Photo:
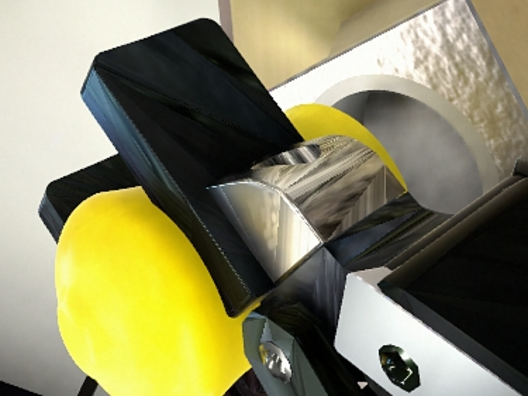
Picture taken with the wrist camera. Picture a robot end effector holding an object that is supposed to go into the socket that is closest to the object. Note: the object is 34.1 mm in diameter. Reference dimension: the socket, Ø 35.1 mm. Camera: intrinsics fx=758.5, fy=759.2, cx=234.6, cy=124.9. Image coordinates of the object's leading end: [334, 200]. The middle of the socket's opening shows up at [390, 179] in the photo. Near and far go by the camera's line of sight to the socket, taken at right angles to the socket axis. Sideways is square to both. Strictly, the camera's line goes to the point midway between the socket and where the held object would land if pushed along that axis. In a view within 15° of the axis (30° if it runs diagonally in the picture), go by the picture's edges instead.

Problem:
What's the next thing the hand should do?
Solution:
Swing the object's rear end 8° toward the bottom of the picture and 8° to the near side, pivoting on its leading end. Shift the object 0.0035 m toward the bottom of the picture and 0.0033 m to the far side. Then push it straight in.
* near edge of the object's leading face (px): [389, 149]
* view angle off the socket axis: 38°
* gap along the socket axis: 0.0193 m
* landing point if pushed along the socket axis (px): [388, 156]
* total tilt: 12°
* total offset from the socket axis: 0.0047 m
